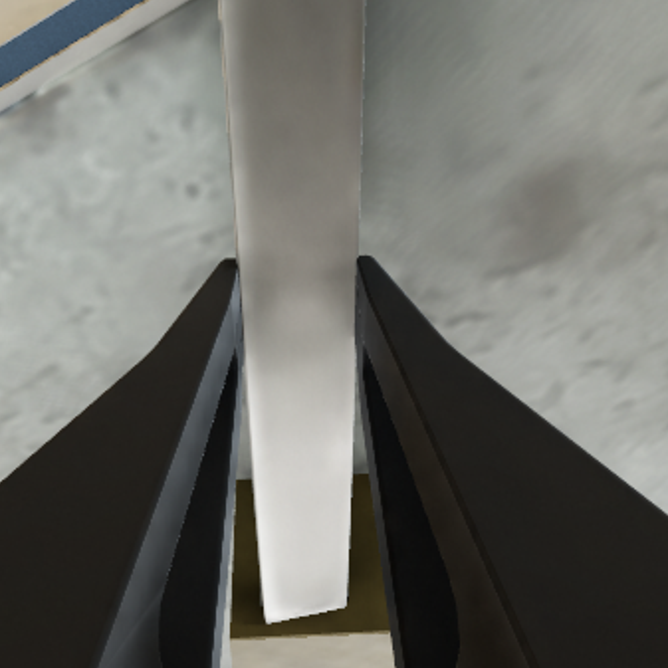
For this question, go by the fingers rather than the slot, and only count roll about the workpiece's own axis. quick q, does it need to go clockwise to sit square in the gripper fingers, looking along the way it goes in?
yes
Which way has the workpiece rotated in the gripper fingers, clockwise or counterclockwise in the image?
Counterclockwise
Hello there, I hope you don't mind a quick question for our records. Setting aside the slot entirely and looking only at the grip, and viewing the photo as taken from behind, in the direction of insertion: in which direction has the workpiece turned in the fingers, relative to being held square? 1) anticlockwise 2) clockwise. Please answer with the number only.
1
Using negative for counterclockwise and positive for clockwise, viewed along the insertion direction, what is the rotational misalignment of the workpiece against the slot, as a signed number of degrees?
-8°
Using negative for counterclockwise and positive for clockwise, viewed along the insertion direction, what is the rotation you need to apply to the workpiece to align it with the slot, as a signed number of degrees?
+8°
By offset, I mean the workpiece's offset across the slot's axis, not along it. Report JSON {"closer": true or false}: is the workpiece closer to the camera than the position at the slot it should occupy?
{"closer": true}
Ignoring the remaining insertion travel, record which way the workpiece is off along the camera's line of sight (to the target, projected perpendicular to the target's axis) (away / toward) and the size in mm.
Toward, 3 mm
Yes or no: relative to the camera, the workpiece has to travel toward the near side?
No
